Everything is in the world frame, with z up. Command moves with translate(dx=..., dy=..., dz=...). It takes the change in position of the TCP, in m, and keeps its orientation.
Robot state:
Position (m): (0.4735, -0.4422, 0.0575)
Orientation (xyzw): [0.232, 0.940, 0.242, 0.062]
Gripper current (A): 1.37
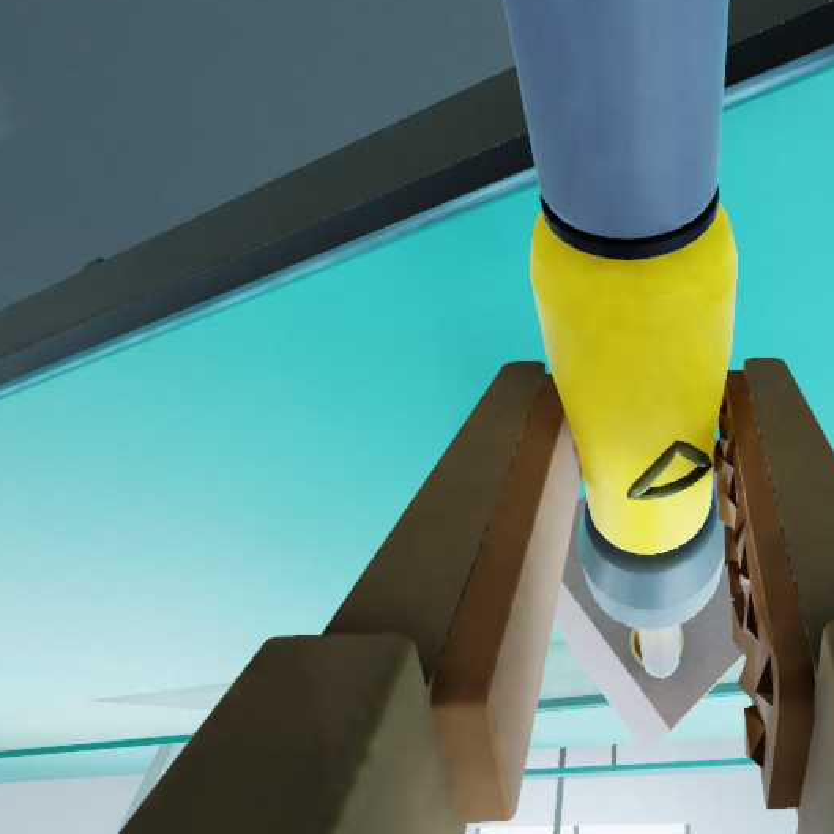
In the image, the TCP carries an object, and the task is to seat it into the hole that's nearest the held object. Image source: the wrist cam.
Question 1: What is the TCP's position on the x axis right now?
0.4735 m
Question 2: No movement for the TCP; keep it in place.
translate(dx=0.0000, dy=0.0000, dz=0.0000)
